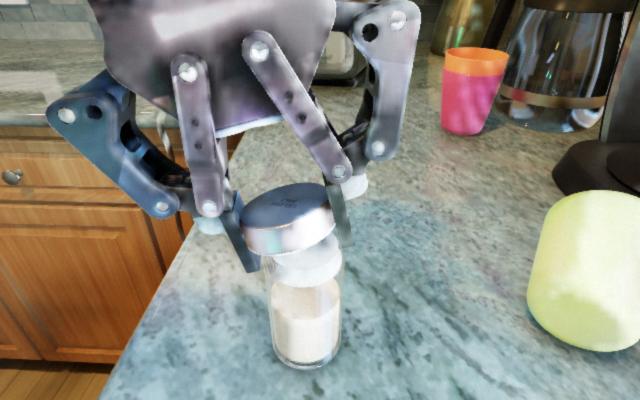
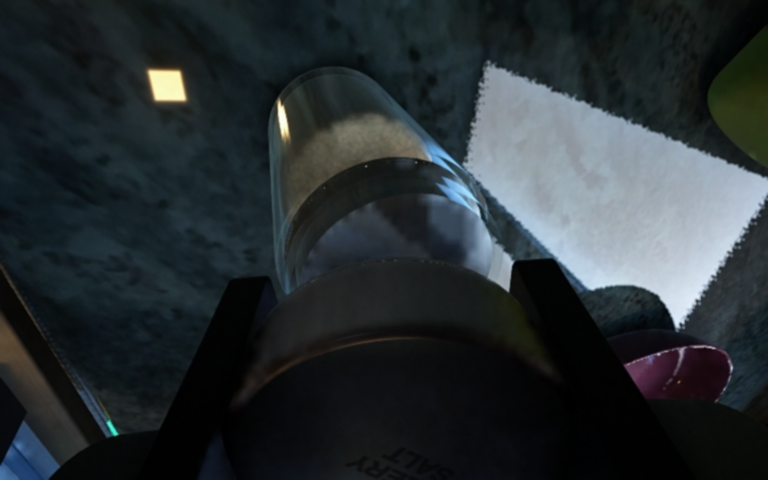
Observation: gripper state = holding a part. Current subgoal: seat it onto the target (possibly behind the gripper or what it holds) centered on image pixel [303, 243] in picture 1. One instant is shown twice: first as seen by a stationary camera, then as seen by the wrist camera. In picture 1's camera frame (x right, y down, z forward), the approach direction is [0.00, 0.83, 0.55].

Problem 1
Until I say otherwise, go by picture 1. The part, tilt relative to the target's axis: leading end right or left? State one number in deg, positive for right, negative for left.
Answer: 13
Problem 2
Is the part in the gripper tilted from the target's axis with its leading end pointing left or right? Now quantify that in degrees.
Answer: right, 13°
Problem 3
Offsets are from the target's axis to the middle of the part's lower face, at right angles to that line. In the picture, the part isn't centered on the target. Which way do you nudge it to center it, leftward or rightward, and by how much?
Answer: Rightward, 5.8 mm
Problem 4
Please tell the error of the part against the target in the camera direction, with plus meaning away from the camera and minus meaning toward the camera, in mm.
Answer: -5.6 mm
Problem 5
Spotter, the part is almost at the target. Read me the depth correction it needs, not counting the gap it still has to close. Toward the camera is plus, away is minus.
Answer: -5.6 mm
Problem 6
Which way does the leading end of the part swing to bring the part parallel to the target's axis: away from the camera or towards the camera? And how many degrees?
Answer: away, 8°
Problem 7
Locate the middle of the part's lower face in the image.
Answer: (291,228)
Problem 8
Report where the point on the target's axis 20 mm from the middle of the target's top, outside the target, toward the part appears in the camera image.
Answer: (302,212)
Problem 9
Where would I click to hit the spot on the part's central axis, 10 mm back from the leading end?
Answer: (285,211)
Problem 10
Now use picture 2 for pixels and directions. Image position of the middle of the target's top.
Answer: (402,285)
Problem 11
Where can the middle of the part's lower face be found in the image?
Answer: (395,378)
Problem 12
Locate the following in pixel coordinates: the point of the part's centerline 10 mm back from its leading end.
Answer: (398,435)
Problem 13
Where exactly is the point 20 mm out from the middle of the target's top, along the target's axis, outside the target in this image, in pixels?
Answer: (442,377)
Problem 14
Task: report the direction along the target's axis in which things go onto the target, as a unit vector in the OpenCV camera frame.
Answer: [-0.25, -0.56, 0.79]
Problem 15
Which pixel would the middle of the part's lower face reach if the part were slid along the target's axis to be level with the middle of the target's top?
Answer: (374,314)
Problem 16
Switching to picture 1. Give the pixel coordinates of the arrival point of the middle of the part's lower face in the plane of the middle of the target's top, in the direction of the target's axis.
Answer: (292,250)
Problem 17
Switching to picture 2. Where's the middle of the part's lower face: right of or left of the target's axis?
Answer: left
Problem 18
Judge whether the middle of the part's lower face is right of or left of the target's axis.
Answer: left
